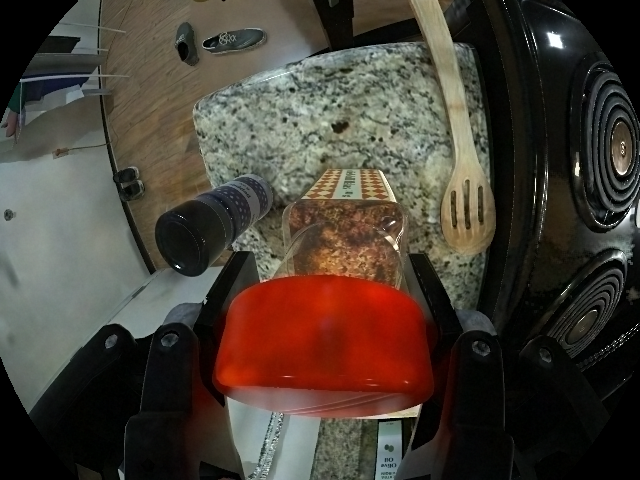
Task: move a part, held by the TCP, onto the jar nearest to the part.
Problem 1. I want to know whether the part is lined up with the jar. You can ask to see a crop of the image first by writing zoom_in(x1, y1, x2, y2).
zoom_in(190, 120, 510, 440)
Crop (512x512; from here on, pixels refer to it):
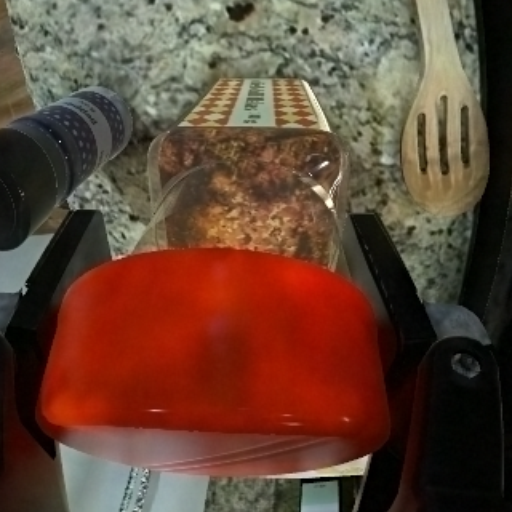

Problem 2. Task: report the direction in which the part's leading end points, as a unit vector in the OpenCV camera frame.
[0.06, -0.66, 0.75]

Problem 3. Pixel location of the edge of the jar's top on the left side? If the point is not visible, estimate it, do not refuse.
x=124, y=286

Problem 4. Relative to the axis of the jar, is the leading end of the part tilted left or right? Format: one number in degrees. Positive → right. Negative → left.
-6.2

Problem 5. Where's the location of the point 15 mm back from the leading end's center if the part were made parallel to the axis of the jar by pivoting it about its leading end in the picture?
x=203, y=412

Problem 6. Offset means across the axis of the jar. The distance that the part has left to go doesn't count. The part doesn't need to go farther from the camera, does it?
Yes, it does.

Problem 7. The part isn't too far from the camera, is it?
No, it isn't.

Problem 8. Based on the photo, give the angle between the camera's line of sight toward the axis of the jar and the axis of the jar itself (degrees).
43.3

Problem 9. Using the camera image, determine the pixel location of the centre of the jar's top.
x=236, y=305

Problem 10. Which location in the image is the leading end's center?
x=216, y=344

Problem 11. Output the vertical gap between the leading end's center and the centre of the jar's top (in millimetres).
14.9

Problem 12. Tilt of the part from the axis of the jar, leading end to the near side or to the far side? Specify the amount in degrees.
14.8° to the near side

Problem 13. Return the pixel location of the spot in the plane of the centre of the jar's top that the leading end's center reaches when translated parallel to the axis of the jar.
x=225, y=292

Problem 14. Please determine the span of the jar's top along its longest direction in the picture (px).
228

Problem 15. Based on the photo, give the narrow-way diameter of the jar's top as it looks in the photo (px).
171

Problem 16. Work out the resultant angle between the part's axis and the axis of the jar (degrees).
16.0
